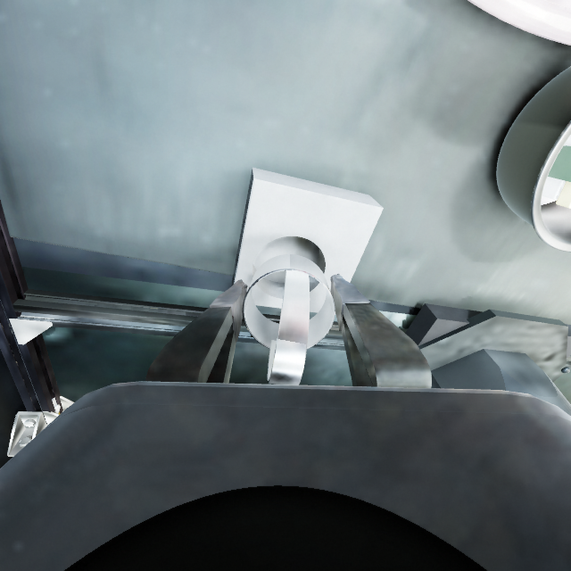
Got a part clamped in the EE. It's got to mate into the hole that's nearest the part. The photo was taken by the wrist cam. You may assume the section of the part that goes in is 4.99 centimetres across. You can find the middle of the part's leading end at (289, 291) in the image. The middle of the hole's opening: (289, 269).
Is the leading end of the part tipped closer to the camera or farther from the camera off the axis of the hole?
Farther
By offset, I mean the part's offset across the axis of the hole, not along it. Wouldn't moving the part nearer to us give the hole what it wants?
No
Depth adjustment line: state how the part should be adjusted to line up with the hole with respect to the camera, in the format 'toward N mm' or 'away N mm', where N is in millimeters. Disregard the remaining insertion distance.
away 1.3 mm
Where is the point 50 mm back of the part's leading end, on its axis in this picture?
(287, 330)
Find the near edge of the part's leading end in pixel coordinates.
(281, 254)
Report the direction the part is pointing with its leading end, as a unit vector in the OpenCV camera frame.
[0.02, -0.35, 0.94]
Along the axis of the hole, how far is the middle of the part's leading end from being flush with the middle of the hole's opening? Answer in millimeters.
27.2 mm
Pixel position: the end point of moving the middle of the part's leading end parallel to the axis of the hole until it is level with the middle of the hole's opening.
(284, 269)
